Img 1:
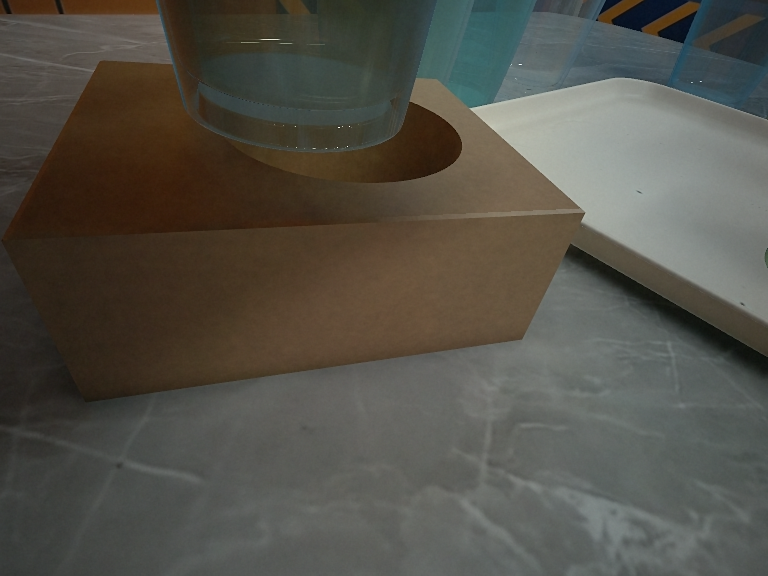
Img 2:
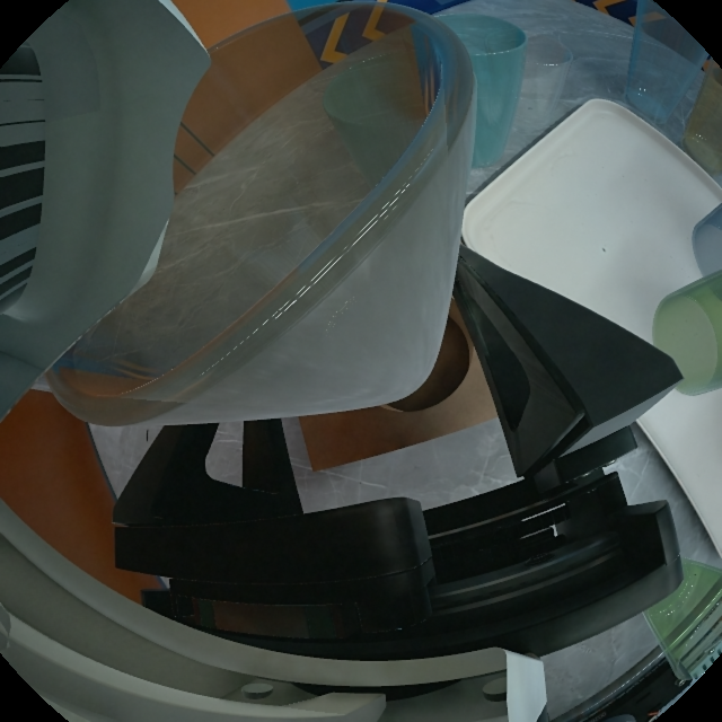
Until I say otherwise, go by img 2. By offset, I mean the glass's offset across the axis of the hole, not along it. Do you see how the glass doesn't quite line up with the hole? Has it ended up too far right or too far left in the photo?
It's ended up too far left.
